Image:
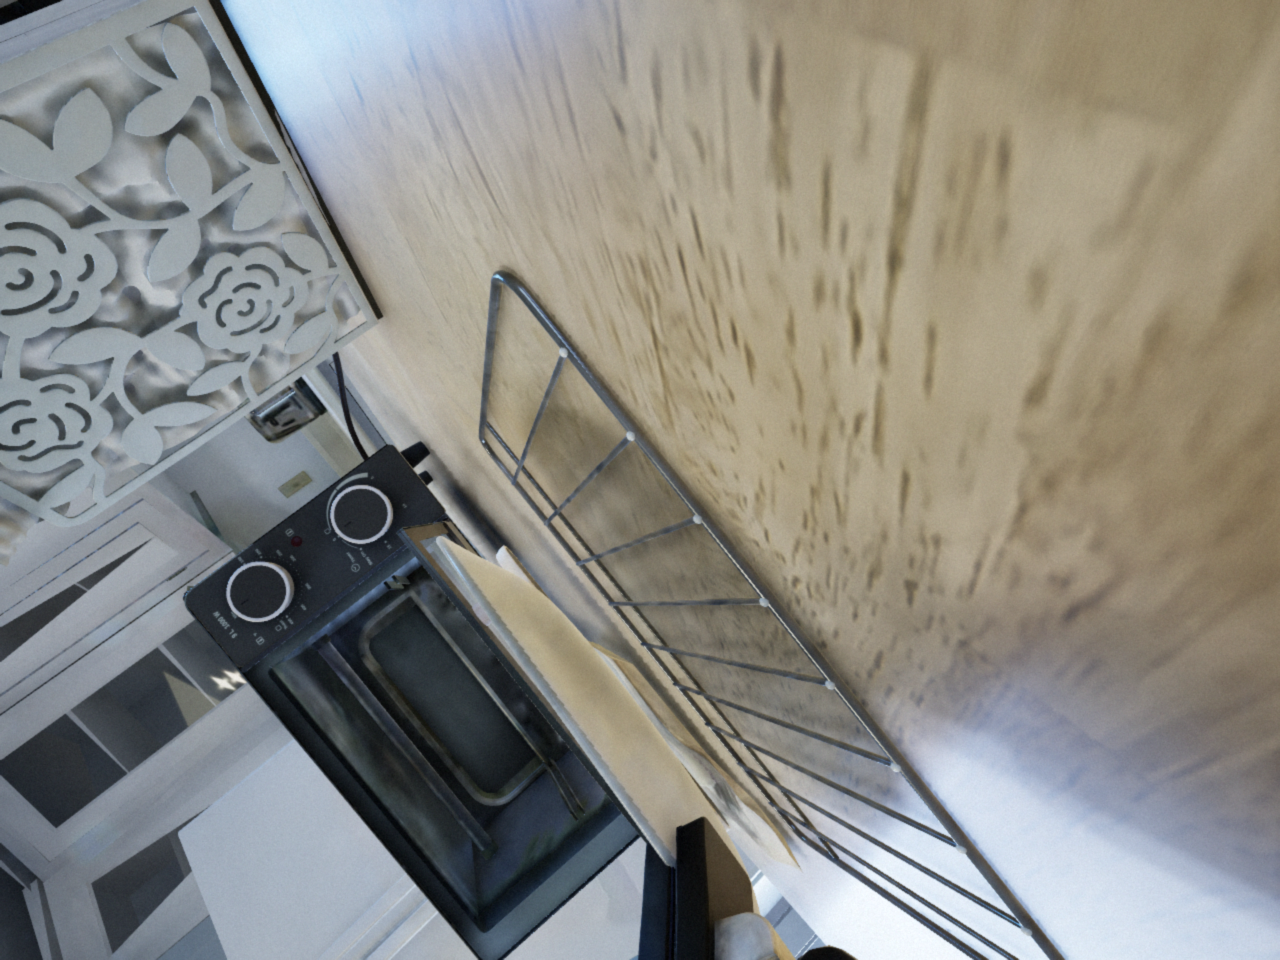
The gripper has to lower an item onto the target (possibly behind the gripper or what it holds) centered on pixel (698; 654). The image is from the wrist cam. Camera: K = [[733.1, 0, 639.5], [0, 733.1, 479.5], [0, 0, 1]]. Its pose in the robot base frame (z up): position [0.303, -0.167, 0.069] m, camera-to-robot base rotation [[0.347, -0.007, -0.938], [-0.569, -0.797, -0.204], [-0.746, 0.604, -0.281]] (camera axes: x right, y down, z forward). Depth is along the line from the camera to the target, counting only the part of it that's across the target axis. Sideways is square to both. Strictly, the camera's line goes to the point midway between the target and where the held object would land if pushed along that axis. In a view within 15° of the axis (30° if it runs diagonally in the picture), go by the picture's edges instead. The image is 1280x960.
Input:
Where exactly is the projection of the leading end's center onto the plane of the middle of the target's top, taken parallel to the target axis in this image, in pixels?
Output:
(706, 655)
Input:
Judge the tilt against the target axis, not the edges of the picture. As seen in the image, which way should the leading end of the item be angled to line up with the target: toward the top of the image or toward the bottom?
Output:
top
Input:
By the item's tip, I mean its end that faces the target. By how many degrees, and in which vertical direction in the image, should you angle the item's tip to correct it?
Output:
3.3° up
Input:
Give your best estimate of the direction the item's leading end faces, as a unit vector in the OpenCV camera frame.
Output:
[0.78, -0.57, 0.26]
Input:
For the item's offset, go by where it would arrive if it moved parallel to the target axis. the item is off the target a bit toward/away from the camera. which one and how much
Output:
toward, 9.1 mm
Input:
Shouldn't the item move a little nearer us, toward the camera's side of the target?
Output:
No
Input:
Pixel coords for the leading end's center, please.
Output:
(636, 720)
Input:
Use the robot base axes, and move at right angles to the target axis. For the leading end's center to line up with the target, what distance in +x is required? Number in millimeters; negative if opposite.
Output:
-9.1
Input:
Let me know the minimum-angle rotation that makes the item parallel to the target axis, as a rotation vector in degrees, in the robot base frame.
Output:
[3, 2, 0]
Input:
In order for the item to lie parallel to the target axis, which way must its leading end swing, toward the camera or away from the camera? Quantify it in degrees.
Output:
Away, 0.5 degrees
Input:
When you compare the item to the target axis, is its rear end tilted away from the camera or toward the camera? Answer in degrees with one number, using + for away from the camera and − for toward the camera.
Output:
0.5
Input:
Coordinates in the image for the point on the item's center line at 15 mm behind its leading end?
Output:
(599, 750)
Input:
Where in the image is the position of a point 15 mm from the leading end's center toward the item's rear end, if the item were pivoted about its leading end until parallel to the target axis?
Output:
(601, 752)
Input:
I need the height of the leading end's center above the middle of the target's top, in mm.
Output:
31.5 mm
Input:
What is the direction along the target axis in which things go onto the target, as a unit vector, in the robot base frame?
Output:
[0.00, 0.00, -1.00]
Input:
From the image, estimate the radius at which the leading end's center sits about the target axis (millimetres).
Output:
9.3 mm
